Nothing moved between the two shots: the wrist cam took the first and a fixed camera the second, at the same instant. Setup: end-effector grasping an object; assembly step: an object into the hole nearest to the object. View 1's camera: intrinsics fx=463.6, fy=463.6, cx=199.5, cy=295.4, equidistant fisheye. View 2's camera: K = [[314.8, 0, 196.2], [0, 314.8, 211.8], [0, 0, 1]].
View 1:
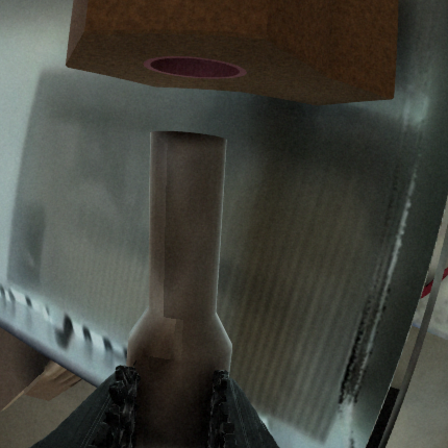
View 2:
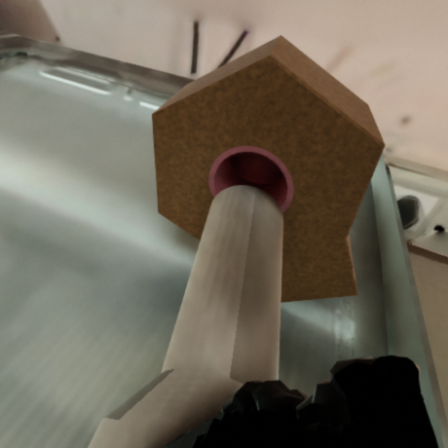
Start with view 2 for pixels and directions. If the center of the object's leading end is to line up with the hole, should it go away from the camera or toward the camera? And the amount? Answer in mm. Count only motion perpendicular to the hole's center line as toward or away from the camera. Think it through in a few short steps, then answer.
View 2: leading end at [246, 217], hole at [250, 186]
View 1: leading end at [188, 134], hole at [195, 68]
Let g be the gap along the axis, d the offset away from view 2's camera, and s the offset to the right in view 2
s ≈ 1.1 mm
In view 2 it looks 6.8 mm out along the axis: 0.53 g + 0.85 d - 0.01 s = 6.8
In view 1 it looks 14.7 mm out along the axis: 0.98 g + 0.18 d - 0.12 s = 14.7
Solving: g = 15.4 mm, d = -1.6 mm
Answer: 1.6 mm away
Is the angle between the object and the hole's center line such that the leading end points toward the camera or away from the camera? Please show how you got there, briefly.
Leading end at [246, 217]
30 mm back along its center line: [218, 333]
If it were straight, that would be at [212, 336]
The difference has a component of 4.6 px toward the camera
At about 3.75 px/mm, that's 4.6 / 3.75 = 1.2 mm
Its back end leans asin(1.2 / 30) = 2° that way, so its leading end points away from the camera
Answer: away
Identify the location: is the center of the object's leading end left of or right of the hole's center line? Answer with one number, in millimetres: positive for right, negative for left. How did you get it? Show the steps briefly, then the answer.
Leading end at [246, 217], hole at [250, 186]
Gap along the axis ≈ 15.5 mm
Pushed straight in, it lands at [256, 182]
Its miss has a component of 4.1 px right
Scale that way ≈ 3.88 px/mm
Offset = 4.1 / 3.88 = 1.1 mm
Answer: 1.1
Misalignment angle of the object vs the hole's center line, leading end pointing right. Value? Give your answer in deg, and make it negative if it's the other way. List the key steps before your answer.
Leading end at [246, 217]
30 mm back along its center line: [218, 333]
If it were straight, that would be at [212, 336]
The difference has a component of 4.9 px right
At about 6.91 px/mm, that's 4.9 / 6.91 = 0.7 mm
Its back end leans asin(0.7 / 30) = 1° that way, so its leading end points left
Answer: -1
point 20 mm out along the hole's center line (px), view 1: [187, 154]
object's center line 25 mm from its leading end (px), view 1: [179, 246]
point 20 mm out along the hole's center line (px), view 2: [236, 234]
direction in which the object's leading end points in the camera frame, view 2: [0.26, -0.55, 0.79]
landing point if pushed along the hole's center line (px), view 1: [195, 66]
